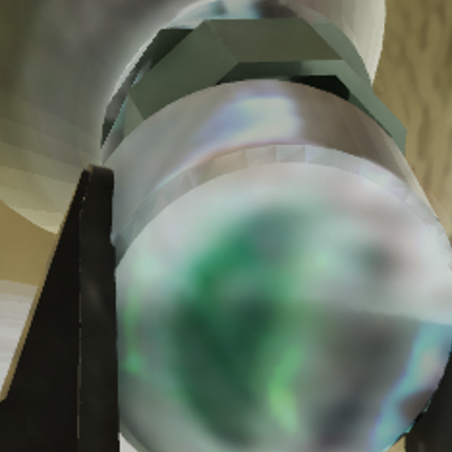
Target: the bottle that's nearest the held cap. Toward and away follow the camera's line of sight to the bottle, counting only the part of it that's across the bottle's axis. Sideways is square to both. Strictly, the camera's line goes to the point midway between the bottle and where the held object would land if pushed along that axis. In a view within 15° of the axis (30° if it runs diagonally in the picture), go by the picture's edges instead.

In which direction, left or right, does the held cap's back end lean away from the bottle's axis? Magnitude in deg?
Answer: Left, 7°

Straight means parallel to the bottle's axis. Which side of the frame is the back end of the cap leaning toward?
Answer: Left

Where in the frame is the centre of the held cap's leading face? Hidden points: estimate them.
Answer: (251, 242)

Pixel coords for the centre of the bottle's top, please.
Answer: (279, 185)

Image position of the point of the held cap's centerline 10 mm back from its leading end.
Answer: (270, 303)

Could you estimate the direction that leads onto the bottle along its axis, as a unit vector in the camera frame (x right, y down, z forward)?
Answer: [-0.29, -0.24, 0.93]

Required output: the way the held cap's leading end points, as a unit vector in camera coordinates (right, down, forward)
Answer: [-0.15, -0.25, 0.96]

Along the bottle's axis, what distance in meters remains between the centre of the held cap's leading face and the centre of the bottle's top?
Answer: 0.0055 m

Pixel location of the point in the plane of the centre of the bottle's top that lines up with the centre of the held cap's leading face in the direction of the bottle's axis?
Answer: (233, 213)
